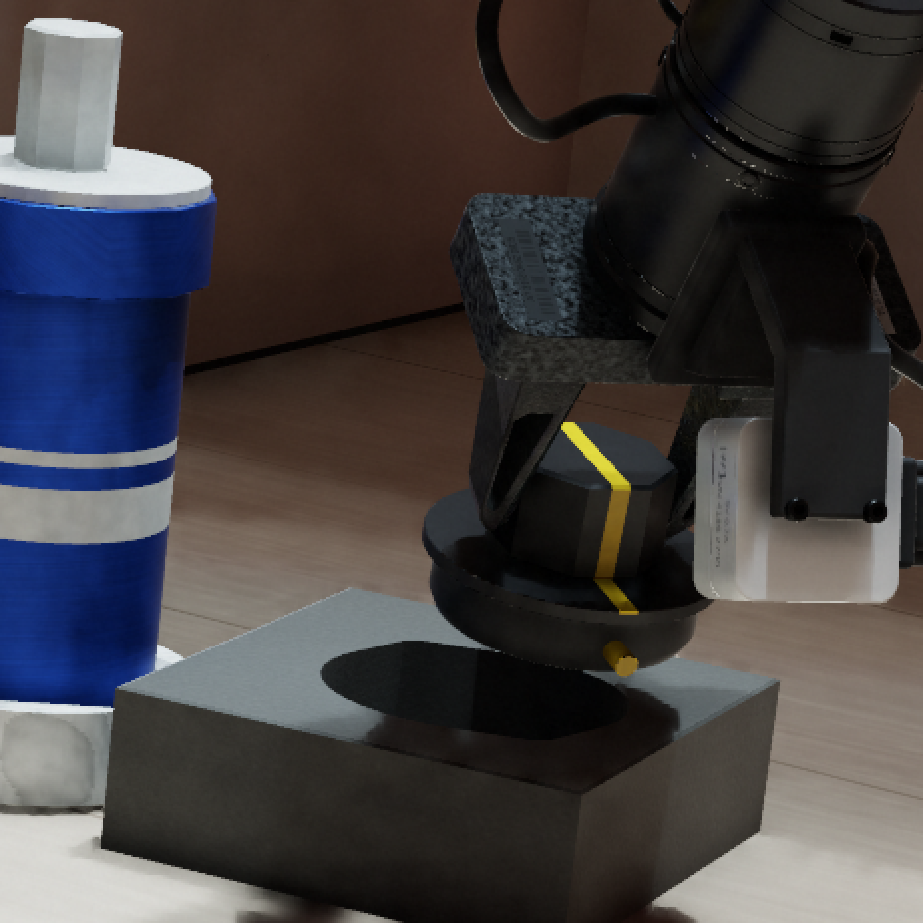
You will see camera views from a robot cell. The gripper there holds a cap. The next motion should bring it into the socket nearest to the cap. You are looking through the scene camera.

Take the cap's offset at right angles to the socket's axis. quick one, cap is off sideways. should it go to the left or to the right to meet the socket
to the left

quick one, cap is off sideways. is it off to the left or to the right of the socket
to the right

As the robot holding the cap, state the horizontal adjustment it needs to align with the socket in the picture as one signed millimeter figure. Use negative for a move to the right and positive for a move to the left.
+19.6 mm

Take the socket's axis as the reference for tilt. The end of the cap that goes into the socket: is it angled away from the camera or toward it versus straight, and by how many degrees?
Away from the camera, 9°

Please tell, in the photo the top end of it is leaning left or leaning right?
right
